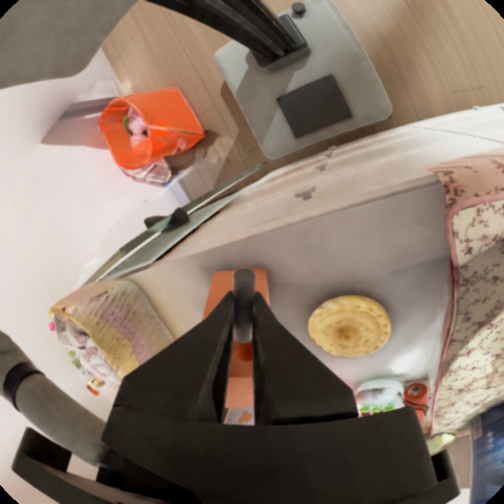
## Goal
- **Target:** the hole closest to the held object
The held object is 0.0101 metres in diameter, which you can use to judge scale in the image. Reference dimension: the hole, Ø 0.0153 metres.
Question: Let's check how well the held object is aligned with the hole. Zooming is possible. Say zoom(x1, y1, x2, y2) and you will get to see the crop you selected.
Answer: zoom(190, 280, 290, 380)
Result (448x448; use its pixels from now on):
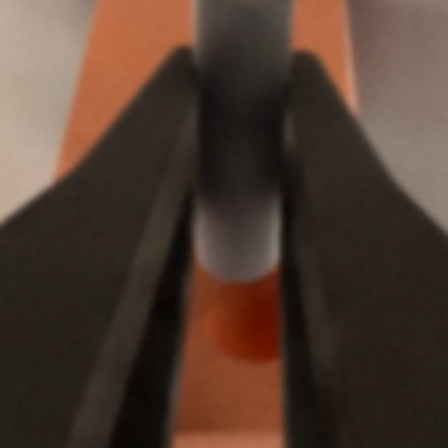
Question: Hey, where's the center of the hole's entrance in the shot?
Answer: [262, 315]
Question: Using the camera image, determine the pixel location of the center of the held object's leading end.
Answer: [237, 257]
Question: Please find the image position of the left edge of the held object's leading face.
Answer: [197, 262]
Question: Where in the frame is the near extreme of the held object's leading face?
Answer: [244, 289]
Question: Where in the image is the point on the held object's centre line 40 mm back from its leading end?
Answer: [243, 9]
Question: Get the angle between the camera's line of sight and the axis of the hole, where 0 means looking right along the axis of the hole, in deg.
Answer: 36.8°
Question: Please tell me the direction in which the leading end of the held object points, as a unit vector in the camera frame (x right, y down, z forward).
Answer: [-0.04, 0.86, 0.52]
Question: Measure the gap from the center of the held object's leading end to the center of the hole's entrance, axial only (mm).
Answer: 13 mm
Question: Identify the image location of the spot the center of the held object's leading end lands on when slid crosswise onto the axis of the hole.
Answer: [248, 254]
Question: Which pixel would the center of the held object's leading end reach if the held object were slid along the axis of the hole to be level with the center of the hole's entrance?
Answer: [251, 318]
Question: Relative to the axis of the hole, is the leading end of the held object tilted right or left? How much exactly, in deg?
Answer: Left, 8.6°
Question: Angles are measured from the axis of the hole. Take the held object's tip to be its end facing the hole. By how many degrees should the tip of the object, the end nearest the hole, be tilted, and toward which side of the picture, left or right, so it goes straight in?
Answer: 8.6° to the right
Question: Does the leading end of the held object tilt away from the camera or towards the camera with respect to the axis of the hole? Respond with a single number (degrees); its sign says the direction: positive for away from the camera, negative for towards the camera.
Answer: 2.8
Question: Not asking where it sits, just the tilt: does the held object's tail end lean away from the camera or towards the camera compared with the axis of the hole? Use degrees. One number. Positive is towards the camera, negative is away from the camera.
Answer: 2.8
